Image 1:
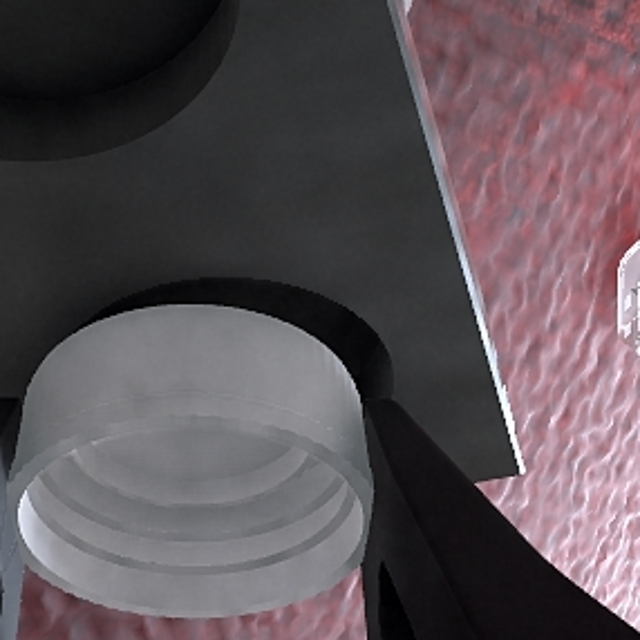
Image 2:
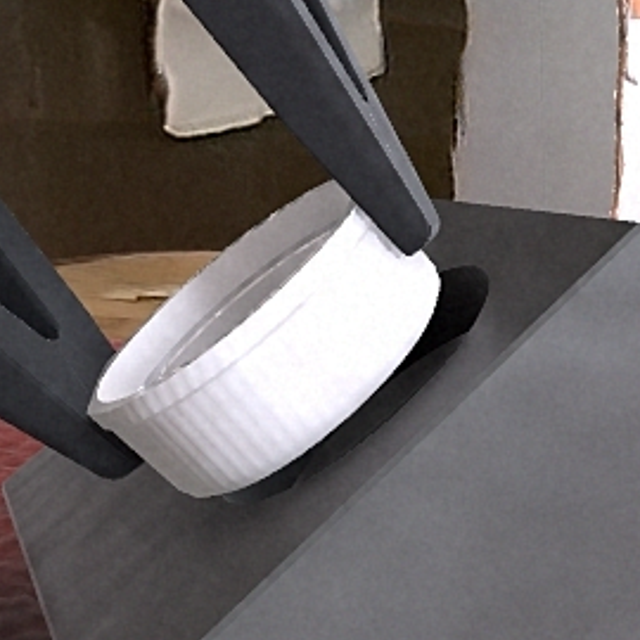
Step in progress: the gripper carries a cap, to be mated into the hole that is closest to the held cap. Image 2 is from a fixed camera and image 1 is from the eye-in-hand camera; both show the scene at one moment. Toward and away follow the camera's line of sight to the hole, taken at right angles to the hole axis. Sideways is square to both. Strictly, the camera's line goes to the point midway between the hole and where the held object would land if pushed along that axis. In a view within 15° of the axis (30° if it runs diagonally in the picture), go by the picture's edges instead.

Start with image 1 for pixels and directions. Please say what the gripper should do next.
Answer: Move the cap 3.1 mm right. Then push it straight in.
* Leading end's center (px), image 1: (193, 402)
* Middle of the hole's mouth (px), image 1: (223, 390)
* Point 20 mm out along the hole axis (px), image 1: (227, 578)
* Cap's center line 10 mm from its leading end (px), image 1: (191, 492)
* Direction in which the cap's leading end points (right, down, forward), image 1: [0.01, -0.64, 0.77]
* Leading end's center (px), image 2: (319, 384)
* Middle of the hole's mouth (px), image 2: (354, 378)
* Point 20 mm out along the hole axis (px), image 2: (219, 233)
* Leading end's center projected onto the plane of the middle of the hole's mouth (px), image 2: (330, 395)
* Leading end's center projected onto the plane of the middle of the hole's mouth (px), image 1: (193, 389)
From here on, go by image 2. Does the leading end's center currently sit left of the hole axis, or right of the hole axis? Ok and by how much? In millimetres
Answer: 3.0 mm left
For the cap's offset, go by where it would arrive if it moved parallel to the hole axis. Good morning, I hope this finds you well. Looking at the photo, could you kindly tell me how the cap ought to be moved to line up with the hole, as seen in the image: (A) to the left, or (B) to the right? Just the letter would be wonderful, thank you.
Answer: B
